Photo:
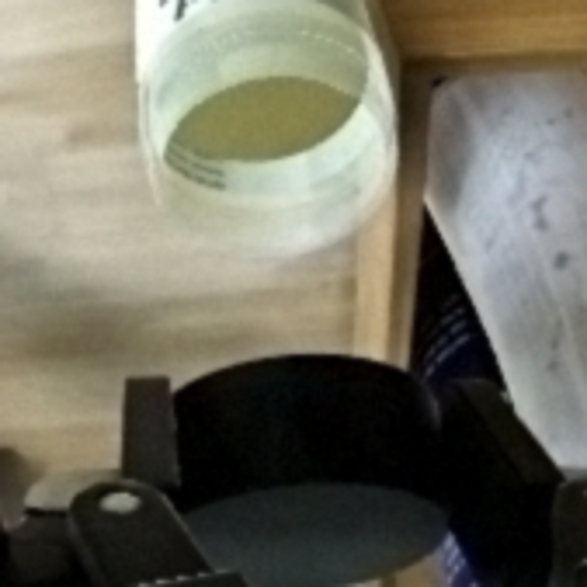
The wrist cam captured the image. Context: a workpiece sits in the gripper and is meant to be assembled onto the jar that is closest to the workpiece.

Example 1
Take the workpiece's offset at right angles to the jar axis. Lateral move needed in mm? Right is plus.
2.8 mm
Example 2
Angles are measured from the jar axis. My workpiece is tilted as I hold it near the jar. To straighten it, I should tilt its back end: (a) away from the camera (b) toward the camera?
b
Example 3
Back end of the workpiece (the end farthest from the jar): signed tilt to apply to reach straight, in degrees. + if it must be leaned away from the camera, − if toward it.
-7°
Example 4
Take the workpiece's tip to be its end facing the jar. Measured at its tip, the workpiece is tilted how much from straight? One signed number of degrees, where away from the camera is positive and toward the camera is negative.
-7°
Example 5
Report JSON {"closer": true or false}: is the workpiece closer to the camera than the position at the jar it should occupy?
{"closer": false}
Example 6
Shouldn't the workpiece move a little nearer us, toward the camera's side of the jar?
Yes
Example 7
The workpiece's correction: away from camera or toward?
Toward the camera.
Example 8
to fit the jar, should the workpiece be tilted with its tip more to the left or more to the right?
left
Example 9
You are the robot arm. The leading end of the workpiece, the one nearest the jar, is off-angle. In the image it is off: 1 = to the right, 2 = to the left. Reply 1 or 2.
1
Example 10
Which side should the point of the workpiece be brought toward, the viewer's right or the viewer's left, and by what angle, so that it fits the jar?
The viewer's left, 2°
